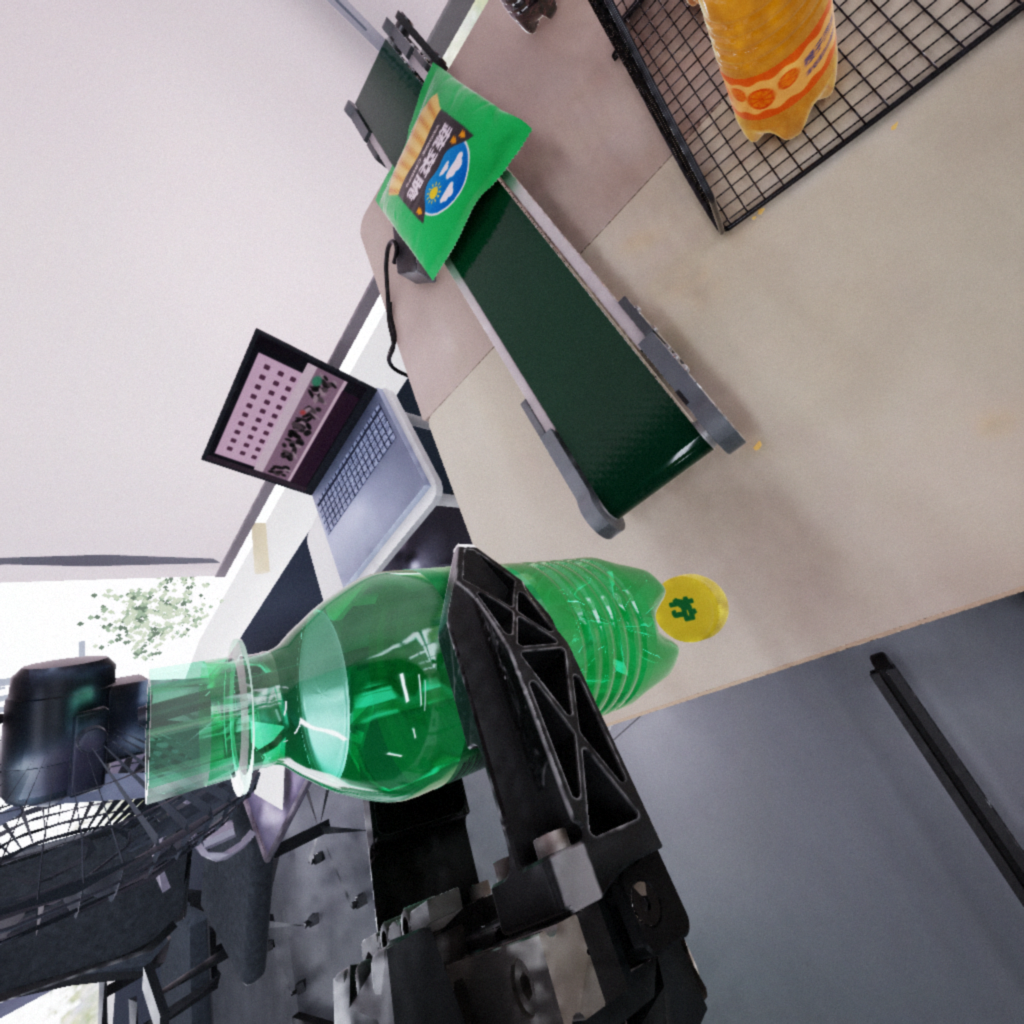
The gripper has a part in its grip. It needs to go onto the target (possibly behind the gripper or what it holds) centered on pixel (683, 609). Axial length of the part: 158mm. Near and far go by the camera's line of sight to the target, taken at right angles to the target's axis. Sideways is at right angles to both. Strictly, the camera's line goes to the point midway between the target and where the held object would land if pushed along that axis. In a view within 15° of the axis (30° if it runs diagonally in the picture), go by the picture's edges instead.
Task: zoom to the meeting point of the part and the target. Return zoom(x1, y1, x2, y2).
zoom(510, 490, 780, 760)
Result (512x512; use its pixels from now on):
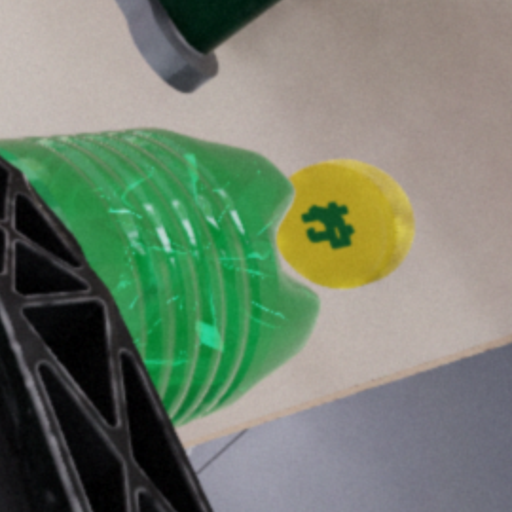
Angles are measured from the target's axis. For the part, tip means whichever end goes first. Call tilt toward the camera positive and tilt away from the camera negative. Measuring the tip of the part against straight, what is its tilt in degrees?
+10°
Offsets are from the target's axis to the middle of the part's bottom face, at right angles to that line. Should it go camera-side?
Yes.
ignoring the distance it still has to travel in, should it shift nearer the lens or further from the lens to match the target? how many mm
nearer the lens, 18.0 mm
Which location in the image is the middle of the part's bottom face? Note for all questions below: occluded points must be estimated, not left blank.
(218, 253)
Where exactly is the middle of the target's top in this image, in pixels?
(328, 226)
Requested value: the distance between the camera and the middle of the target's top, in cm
21.3 cm
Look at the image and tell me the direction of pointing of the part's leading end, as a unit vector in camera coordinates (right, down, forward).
[0.76, 0.02, 0.64]
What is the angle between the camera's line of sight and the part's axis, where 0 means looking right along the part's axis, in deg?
37
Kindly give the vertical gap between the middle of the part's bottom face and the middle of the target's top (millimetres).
21.7
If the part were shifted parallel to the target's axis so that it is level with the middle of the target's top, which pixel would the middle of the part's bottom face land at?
(257, 241)
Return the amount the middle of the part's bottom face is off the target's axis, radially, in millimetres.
18.0
